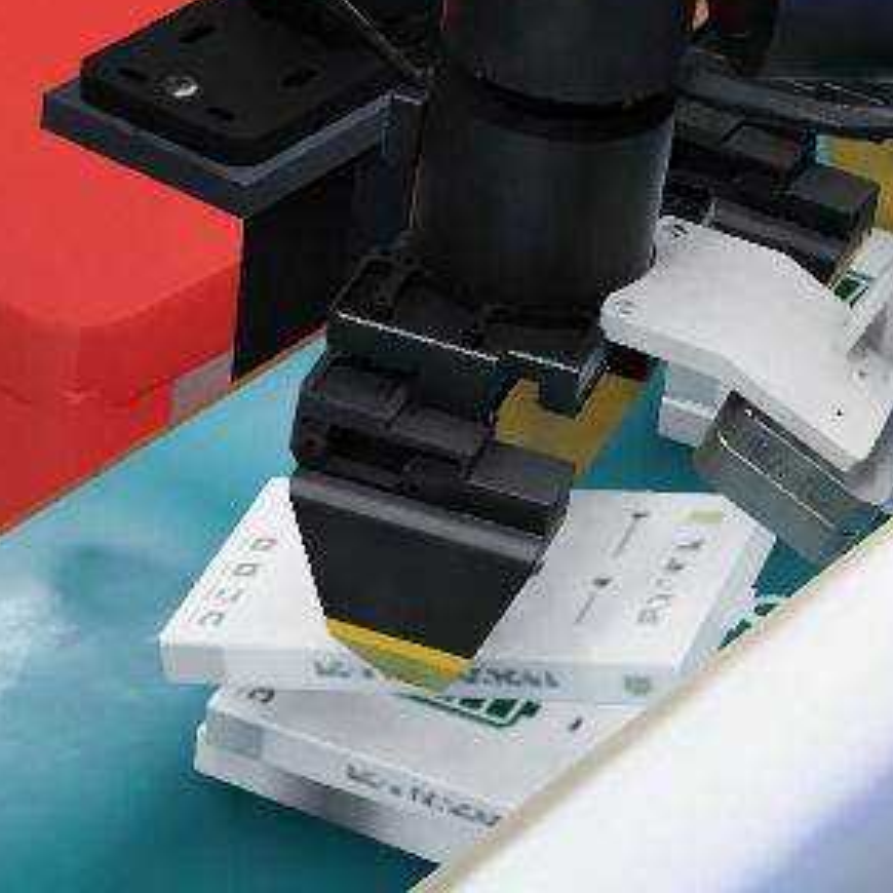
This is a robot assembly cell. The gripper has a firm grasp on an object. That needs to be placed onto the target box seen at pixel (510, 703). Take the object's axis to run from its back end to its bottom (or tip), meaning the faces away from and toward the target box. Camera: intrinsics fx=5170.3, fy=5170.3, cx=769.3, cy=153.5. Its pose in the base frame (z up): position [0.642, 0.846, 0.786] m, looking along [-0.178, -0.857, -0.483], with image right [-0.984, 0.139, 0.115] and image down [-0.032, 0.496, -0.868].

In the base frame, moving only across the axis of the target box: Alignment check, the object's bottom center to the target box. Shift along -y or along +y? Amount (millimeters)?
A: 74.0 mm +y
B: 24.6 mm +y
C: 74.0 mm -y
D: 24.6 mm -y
D

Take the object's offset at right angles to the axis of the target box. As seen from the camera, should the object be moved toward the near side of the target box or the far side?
far

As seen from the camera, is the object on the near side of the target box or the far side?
near

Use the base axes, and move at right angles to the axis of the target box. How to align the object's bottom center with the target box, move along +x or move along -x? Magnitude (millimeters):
-x, 15.3 mm

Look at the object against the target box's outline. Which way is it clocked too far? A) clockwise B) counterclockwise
B

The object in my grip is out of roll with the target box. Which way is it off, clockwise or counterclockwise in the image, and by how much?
Counterclockwise, by 6°.

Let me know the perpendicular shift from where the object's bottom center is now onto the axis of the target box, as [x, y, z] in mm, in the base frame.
[-15.3, -24.6, 0.0]

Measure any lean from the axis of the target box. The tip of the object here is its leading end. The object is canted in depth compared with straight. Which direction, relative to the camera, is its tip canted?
Toward the camera

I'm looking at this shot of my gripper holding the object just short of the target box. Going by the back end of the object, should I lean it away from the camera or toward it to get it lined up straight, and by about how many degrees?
Toward the camera, 4°

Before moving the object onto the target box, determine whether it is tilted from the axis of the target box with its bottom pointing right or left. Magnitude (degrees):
right, 13 deg
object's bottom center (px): (474, 611)
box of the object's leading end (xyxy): [165, 521, 776, 709]
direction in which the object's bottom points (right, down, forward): [0.11, 0.90, 0.43]
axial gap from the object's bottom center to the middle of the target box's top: 44.7 mm
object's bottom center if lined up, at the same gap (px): (527, 556)
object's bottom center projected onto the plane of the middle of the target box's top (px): (458, 760)
